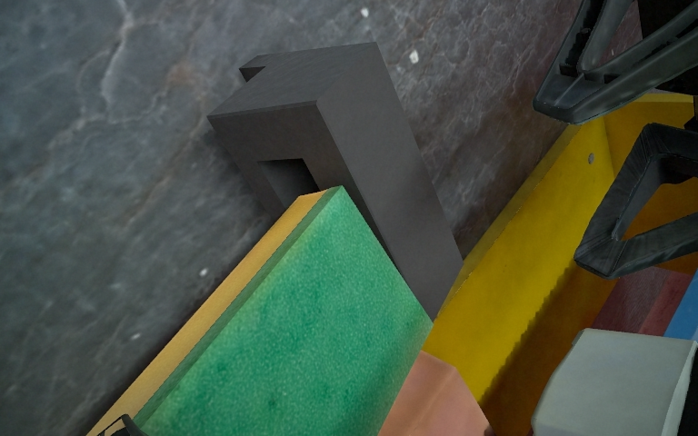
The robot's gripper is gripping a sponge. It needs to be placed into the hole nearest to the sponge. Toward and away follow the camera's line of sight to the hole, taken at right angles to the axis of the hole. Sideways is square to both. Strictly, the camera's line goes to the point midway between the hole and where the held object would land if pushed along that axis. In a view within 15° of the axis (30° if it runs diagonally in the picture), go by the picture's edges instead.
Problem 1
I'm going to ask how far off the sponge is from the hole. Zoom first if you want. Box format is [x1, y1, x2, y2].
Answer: [70, 46, 460, 436]
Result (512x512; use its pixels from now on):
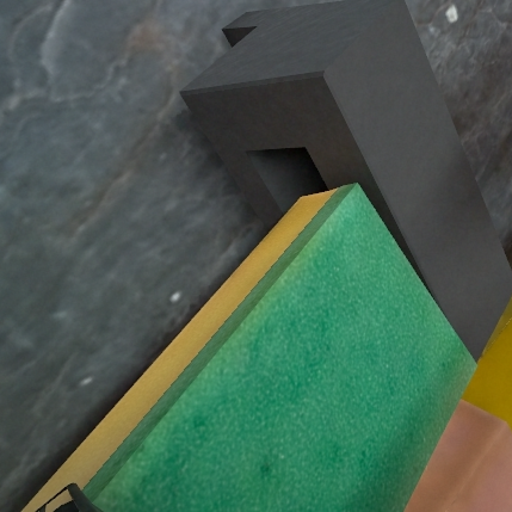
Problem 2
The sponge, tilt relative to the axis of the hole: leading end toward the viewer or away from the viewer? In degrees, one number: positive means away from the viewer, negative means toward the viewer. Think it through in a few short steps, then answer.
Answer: If it were straight, the sponge would be seen about 59° from end-on
It's seen about 57° from end-on
Its tail end leans 59 - 57 = 2° toward the viewer, so its leading end points away from the viewer
Answer: 2
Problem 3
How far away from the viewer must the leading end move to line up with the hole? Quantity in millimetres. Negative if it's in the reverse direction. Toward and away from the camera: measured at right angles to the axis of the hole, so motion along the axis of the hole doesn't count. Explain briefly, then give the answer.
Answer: Leading end at (393, 282), hole at (329, 244)
Gap along the axis ≈ 3.4 mm
Pushed straight in, it lands at (399, 273)
Its miss has a component of 17.5 px toward the viewer
Scale that way ≈ 1.79 px/mm
Offset = 17.5 / 1.79 = 9.8 mm
Answer: 9.8
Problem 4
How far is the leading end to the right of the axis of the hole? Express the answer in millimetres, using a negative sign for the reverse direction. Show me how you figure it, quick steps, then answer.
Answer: Leading end at (393, 282), hole at (329, 244)
Gap along the axis ≈ 3.4 mm
Pushed straight in, it lands at (399, 273)
Its miss has a component of 73.7 px to the right
Scale that way ≈ 3.43 px/mm
Offset = 73.7 / 3.43 = 21.5 mm
Answer: 21.5
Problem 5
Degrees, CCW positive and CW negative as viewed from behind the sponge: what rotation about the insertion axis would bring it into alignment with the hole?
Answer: -10°
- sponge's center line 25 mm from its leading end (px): (348, 349)
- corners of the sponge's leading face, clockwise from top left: (301, 193), (358, 181), (479, 365), (421, 362)
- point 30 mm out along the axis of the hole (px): (270, 318)
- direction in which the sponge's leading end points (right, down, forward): [0.49, -0.65, 0.59]
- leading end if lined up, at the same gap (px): (323, 252)
